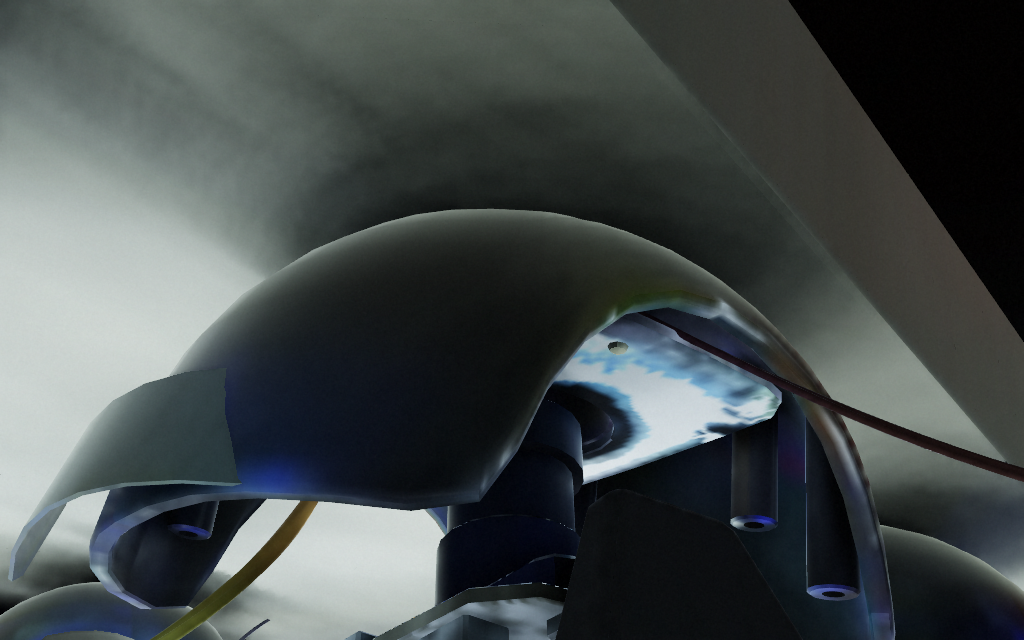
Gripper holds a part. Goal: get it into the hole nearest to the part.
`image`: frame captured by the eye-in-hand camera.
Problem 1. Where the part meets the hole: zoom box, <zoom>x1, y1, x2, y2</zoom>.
<zoom>290, 210, 720, 640</zoom>
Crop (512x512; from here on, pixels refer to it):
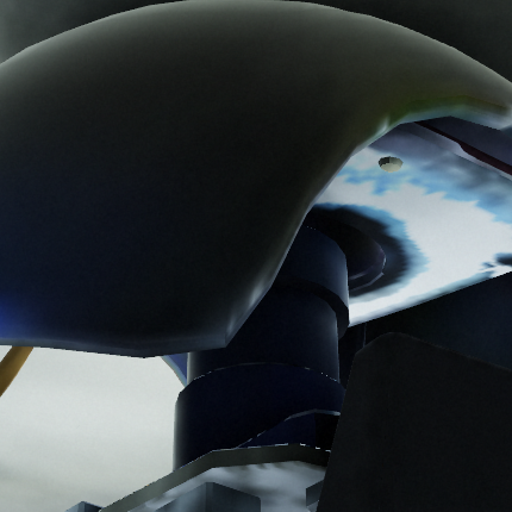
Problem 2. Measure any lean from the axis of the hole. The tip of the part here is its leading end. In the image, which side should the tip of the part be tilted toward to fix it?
Right
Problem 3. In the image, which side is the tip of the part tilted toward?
Left
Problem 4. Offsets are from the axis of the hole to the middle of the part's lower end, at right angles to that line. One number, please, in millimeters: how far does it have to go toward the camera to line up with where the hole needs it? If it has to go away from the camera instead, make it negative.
-6 mm
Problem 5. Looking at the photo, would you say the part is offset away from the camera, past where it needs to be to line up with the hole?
No
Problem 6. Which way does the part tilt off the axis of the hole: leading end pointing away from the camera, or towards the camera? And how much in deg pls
12 deg away
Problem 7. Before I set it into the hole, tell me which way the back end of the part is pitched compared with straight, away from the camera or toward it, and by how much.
Toward the camera by 12°
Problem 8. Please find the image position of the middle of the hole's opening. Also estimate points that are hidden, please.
[267, 254]
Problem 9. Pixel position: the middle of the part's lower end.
[262, 263]
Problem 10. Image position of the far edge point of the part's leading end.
[259, 308]
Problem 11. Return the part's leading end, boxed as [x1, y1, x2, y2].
[179, 215, 345, 307]
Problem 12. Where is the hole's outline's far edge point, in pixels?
[262, 296]
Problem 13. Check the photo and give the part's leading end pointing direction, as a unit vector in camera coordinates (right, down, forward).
[-0.01, -0.78, 0.63]
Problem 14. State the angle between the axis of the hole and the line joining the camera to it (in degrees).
68
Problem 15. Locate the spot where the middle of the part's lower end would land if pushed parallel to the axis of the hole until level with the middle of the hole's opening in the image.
[266, 232]
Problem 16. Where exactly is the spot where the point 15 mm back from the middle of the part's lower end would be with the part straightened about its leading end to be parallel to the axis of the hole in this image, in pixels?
[244, 416]
